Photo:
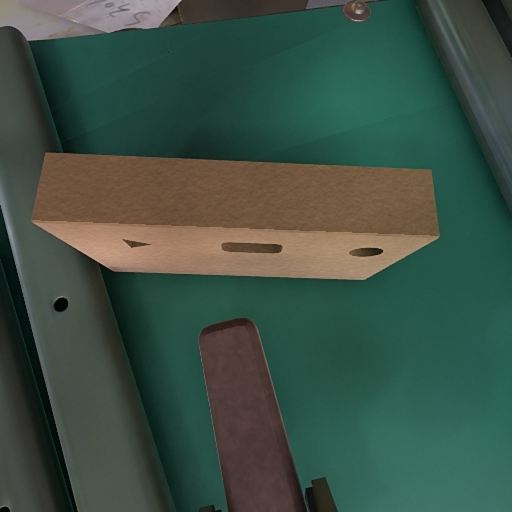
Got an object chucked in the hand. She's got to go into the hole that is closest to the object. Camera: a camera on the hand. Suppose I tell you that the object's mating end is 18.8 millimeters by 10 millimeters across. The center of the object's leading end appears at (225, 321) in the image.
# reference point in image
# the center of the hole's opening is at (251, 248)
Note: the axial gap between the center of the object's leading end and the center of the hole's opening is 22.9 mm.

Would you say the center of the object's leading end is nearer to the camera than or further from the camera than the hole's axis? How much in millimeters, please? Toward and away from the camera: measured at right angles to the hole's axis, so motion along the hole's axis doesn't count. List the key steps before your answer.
Leading end at (225, 321), hole at (251, 248)
Gap along the axis ≈ 22.9 mm
Pushed straight in, it lands at (228, 251)
Its miss has a component of 4.0 px further from the camera
Scale that way ≈ 0.87 px/mm
Offset = 4.0 / 0.87 = 4.6 mm
So: further, 4.6 mm

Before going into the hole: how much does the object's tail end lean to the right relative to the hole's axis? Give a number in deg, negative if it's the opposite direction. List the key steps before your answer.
Leading end at (225, 321)
50 mm back along its center line: (264, 498)
If it were straight, that would be at (216, 506)
The difference has a component of 47.8 px to the right
At about 3.62 px/mm, that's 47.8 / 3.62 = 13.2 mm
Its tail end leans asin(13.2 / 50) = 15° that way, so its leading end points to the left
So: 15

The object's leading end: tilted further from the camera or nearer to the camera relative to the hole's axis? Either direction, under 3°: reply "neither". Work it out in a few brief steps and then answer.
If it were straight, the object would be seen about 86° from end-on
It's seen about 86° from end-on
Its tail end leans 86 - 86 = 0°
So: neither

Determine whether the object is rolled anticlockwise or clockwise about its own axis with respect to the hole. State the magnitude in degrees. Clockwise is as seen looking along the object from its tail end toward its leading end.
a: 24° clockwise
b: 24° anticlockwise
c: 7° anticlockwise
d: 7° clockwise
c

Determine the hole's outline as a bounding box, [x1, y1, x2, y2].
[221, 242, 283, 253]

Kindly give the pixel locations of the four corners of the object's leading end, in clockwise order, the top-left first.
(197, 327), (247, 314), (250, 315), (204, 327)

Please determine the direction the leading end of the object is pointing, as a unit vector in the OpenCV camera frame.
[-0.24, -0.94, 0.23]
